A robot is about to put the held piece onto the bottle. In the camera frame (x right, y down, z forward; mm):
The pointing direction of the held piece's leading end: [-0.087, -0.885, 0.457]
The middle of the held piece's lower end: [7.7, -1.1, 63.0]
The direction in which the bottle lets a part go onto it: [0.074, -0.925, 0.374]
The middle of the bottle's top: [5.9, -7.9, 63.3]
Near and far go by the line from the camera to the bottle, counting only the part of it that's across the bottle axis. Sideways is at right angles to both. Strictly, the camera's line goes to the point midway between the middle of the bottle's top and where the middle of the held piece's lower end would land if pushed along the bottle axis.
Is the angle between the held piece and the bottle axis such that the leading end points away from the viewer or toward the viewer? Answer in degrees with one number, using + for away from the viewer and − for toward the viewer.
+5

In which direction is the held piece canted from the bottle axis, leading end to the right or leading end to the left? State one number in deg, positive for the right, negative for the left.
-10

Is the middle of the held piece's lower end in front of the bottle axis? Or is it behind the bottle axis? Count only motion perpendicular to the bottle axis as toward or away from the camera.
behind
